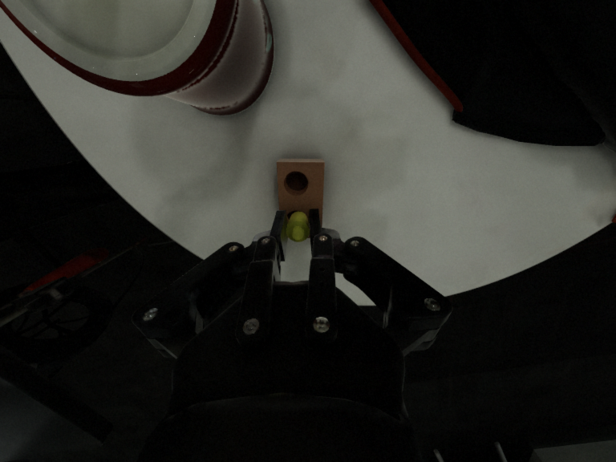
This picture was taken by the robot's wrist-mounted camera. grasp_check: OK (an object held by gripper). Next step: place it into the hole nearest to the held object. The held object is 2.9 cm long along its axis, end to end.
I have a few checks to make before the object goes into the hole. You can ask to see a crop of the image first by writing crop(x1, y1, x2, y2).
crop(240, 170, 340, 270)
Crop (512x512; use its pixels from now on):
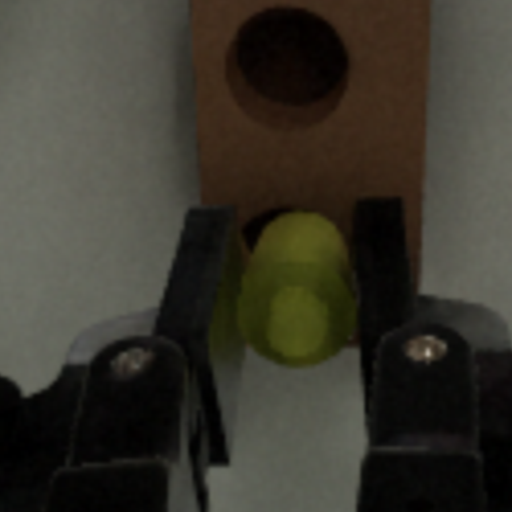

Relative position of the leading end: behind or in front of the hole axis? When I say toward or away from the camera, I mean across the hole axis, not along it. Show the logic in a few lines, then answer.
Leading end at (301, 253), hole at (290, 261)
Gap along the axis ≈ 2.5 mm
Pushed straight in, it lands at (302, 247)
Its miss has a component of 15.3 px toward the viewer
Scale that way ≈ 5.34 px/mm
Offset = 15.3 / 5.34 = 2.9 mm
Final answer: In front

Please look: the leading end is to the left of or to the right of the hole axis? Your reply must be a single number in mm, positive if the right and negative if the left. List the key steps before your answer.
Leading end at (301, 253), hole at (290, 261)
Gap along the axis ≈ 2.5 mm
Pushed straight in, it lands at (302, 247)
Its miss has a component of 10.4 px to the right
Scale that way ≈ 5.78 px/mm
Offset = 10.4 / 5.78 = 1.8 mm
Final answer: 1.8

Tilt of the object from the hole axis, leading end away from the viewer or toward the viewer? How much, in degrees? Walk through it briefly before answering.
If it were straight, the object would be seen about 22° from end-on
It's seen about 23° from end-on
Its back end leans 23 - 22 = 1° away from the viewer, so its leading end points toward the viewer
Final answer: 1° toward
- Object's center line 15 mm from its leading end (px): (298, 290)
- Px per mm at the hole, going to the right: 5.8
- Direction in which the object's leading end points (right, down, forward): [-0.01, -0.44, 0.90]
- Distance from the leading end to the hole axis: 3.4 mm
